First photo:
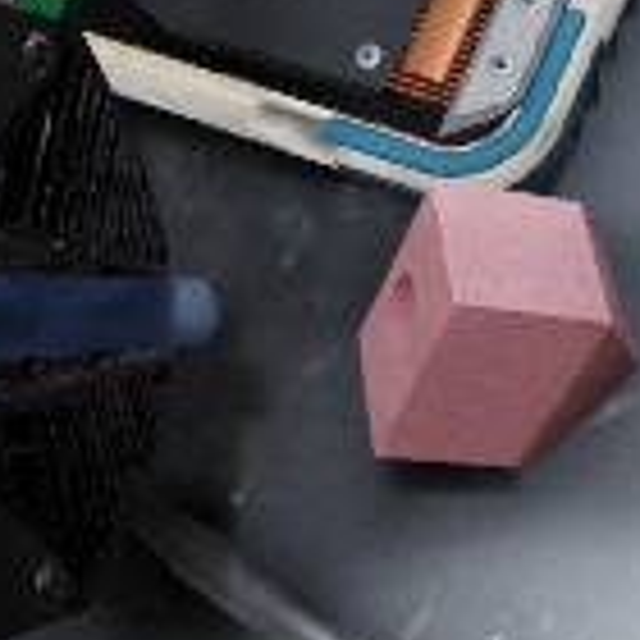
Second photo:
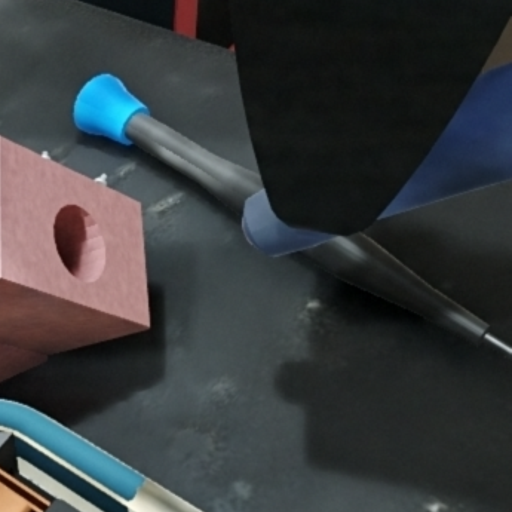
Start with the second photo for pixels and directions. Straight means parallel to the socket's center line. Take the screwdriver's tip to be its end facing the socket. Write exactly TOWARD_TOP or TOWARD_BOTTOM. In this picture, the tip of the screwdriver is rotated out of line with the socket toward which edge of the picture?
TOWARD_BOTTOM
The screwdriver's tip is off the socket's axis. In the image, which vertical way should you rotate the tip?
Up
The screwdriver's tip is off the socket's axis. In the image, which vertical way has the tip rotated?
Down
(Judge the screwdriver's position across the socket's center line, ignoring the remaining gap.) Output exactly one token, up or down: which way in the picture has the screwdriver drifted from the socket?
down
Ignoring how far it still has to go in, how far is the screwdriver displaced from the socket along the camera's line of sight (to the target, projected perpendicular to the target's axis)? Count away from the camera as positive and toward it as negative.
+5 mm
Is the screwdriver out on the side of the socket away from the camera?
Yes
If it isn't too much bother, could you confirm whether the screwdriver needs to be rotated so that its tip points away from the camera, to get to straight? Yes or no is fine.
Yes
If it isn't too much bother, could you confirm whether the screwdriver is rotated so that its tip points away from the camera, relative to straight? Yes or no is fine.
No
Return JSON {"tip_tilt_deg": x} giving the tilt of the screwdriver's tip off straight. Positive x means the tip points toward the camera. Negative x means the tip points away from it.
{"tip_tilt_deg": 5}
